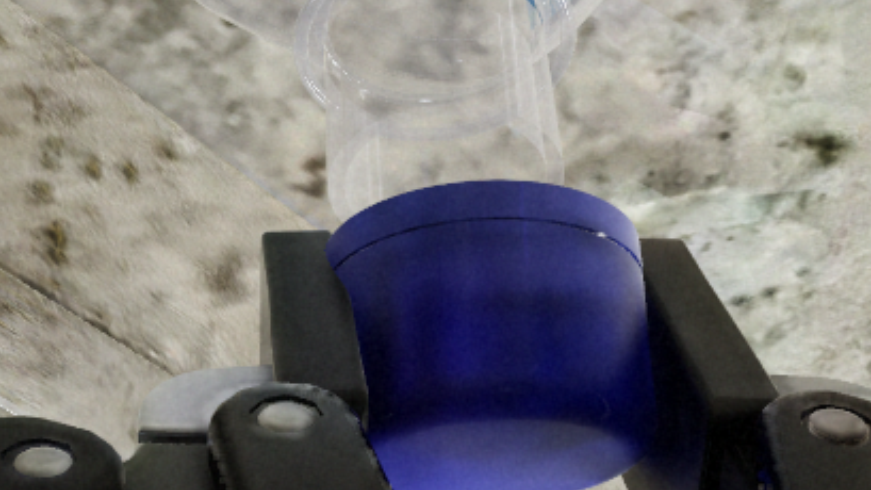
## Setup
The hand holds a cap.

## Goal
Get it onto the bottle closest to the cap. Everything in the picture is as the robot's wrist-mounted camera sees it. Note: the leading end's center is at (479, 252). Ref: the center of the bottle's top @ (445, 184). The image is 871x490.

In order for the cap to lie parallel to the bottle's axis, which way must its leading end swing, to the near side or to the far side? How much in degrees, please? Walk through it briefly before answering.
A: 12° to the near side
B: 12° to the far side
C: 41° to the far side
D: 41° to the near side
Leading end at (479, 252)
20 mm back along its center line: (492, 443)
If it were straight, that would be at (496, 423)
The difference has a component of 23.9 px to the far side
At about 5.67 px/mm, that's 23.9 / 5.67 = 4.2 mm
Its back end leans asin(4.2 / 20) = 12° that way, so its leading end points to the near side
Answer: B

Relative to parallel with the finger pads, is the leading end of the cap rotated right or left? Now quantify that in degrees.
1° right

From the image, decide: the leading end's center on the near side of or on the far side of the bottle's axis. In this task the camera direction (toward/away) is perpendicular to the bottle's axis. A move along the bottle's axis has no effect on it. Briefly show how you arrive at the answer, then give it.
Leading end at (479, 252), bottle at (445, 184)
Gap along the axis ≈ 12.4 mm
Pushed straight on, it lands at (470, 158)
Its miss has a component of 23.2 px to the near side
Scale that way ≈ 6.15 px/mm
Offset = 23.2 / 6.15 = 3.8 mm
Answer: near side

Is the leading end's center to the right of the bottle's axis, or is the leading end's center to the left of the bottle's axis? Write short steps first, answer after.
Leading end at (479, 252), bottle at (445, 184)
Gap along the axis ≈ 12.4 mm
Pushed straight on, it lands at (470, 158)
Its miss has a component of 27.2 px right
Scale that way ≈ 9.52 px/mm
Offset = 27.2 / 9.52 = 2.9 mm
Answer: right
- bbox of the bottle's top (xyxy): [328, 104, 563, 256]
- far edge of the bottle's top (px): (452, 257)
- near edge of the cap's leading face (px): (473, 178)
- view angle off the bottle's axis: 50°
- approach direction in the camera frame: [0.00, -0.76, 0.65]
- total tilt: 12°
